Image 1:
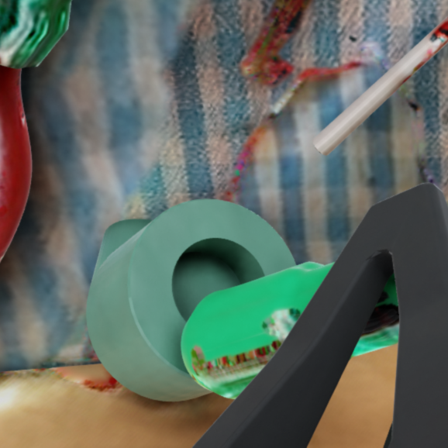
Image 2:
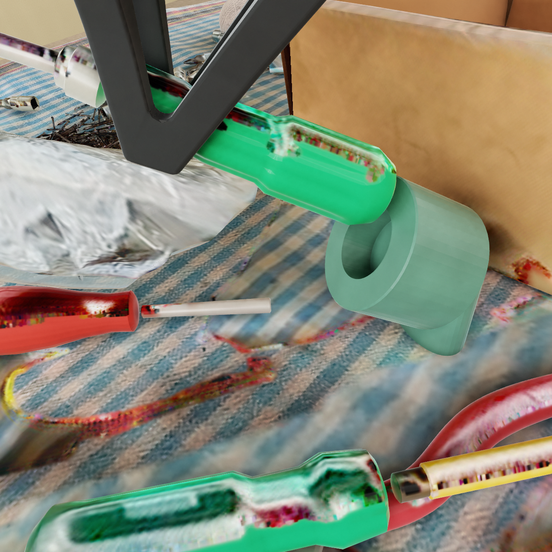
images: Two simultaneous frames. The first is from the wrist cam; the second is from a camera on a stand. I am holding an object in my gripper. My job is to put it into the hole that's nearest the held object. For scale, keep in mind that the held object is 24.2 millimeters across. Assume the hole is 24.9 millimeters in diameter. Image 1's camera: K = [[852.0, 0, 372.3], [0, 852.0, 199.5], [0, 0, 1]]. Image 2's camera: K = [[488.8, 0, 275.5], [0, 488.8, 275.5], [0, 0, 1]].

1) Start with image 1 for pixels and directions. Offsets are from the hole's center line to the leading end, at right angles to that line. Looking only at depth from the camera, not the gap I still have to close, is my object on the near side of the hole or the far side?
It's on the near side.
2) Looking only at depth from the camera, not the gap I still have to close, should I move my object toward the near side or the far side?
Toward the far side.
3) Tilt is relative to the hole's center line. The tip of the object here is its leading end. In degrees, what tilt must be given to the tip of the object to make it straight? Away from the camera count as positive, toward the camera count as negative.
+12°
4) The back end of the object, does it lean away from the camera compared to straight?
Yes
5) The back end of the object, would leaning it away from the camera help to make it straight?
No
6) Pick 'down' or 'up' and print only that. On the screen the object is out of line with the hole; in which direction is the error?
down
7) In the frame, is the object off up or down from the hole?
down
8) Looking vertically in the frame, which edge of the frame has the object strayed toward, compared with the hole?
The bottom edge
